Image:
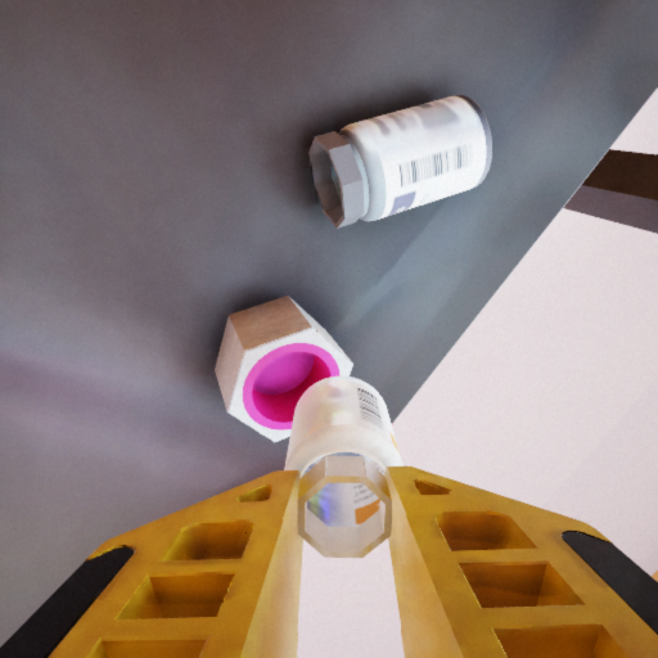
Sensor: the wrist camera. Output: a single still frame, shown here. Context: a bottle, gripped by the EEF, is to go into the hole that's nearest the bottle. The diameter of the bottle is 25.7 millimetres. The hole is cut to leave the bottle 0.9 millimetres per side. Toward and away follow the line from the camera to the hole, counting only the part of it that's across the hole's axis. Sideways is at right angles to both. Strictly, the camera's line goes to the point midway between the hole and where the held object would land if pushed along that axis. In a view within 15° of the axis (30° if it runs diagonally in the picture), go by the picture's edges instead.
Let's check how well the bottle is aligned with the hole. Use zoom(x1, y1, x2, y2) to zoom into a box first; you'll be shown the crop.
zoom(180, 240, 510, 570)
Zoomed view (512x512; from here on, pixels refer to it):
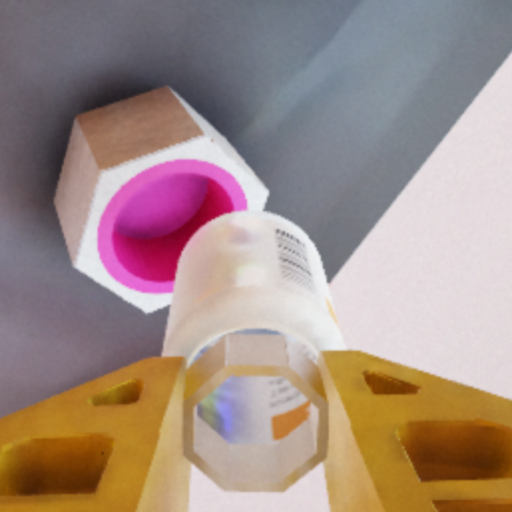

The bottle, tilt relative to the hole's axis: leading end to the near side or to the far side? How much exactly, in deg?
20.1 degrees to the far side

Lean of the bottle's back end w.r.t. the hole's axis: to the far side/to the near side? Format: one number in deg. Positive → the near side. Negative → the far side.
20.1

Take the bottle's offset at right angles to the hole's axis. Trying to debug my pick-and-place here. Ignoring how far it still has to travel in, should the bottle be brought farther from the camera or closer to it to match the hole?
Farther

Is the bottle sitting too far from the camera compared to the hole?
No

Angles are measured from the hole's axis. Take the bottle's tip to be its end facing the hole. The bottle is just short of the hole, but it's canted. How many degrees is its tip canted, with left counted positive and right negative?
-13.7°

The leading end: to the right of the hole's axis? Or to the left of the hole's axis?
Right

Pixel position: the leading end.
(249, 276)

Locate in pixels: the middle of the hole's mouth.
(175, 229)

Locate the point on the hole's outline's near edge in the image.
(147, 183)

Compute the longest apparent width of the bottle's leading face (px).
145

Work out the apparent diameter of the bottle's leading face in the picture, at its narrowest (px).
132

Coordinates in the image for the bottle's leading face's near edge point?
(220, 213)

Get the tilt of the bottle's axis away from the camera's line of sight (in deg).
25.7

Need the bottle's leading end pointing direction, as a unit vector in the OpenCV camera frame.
[0.00, -0.25, 0.97]

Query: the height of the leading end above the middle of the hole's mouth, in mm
31

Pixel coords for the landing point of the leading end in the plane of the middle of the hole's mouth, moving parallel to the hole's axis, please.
(195, 191)

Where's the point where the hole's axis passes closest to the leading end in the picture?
(224, 319)
